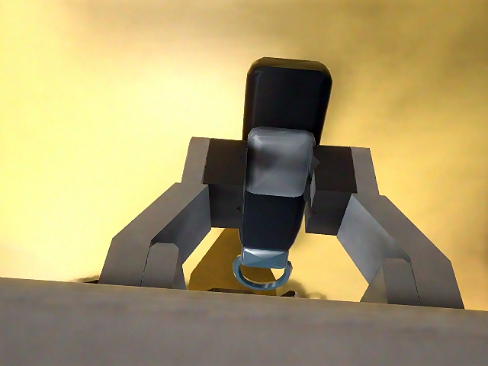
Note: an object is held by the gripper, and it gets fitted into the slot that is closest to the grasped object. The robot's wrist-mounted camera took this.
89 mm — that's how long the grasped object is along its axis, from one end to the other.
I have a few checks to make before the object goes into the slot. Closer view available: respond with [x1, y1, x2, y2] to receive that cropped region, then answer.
[150, 96, 420, 366]
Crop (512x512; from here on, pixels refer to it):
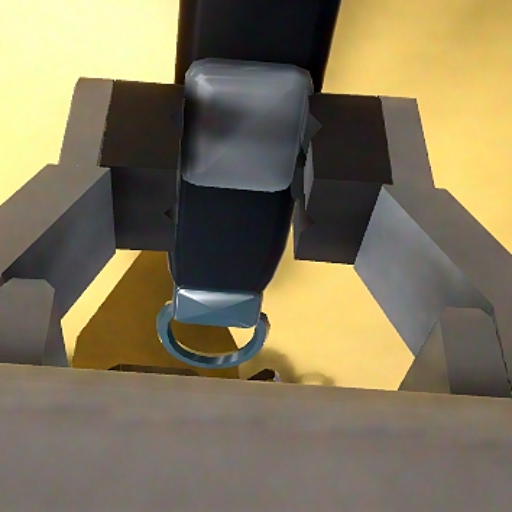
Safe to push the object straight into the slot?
No. Move the object 10.4 mm to the left and 2.8 mm further from the camera. Then push it straight in.
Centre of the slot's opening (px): (154, 383)
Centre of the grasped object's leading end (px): (207, 364)
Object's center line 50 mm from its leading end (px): (233, 179)
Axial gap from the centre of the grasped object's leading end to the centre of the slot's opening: 13.0 mm
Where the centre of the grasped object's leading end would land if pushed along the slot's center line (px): (202, 399)
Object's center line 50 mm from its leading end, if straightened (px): (231, 181)
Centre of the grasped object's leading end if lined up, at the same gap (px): (155, 347)
